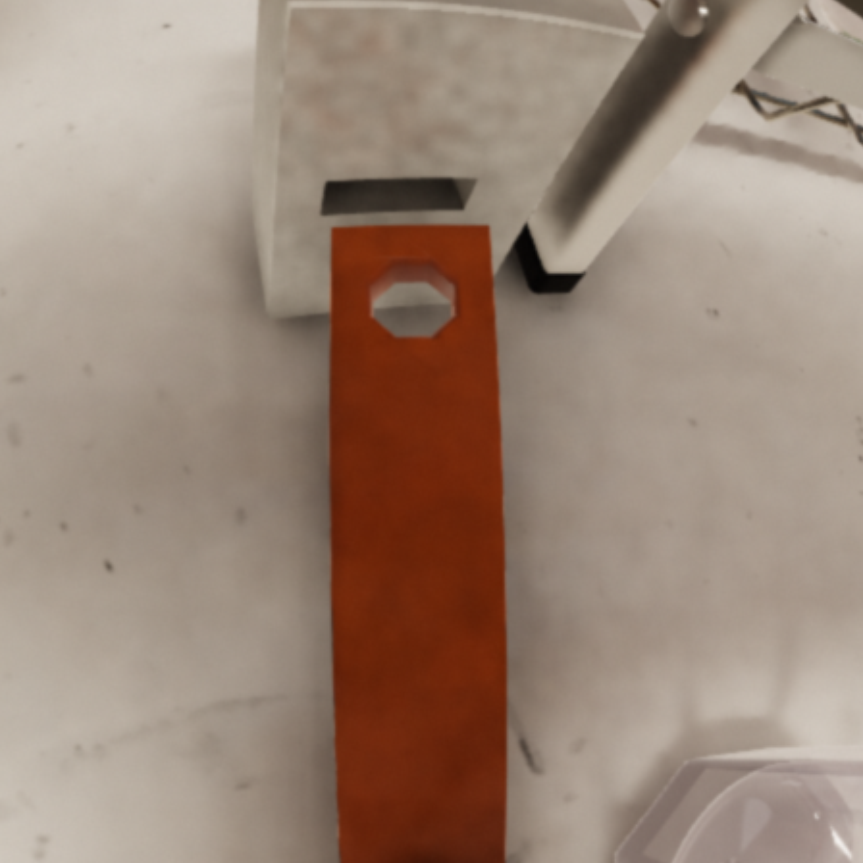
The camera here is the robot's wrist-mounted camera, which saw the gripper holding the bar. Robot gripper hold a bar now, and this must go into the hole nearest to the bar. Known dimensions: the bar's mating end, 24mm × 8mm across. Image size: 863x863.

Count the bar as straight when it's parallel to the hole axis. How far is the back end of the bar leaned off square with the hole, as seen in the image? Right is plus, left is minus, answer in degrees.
-11°

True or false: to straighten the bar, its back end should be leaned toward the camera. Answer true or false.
true

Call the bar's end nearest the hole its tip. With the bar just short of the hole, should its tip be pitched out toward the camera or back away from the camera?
Back away from the camera

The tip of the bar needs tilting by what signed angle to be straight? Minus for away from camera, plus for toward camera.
-3°

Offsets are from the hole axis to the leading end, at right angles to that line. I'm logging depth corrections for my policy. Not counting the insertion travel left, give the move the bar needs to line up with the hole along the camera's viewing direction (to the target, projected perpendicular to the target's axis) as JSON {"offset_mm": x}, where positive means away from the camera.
{"offset_mm": 1.7}

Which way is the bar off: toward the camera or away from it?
Toward the camera, 1.7 mm.

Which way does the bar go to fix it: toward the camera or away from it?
Away from the camera, 1.7 mm.

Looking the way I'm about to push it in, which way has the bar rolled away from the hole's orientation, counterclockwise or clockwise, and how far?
Counterclockwise, 12°.

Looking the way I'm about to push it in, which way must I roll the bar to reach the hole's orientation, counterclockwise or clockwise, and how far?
Clockwise, 12°.
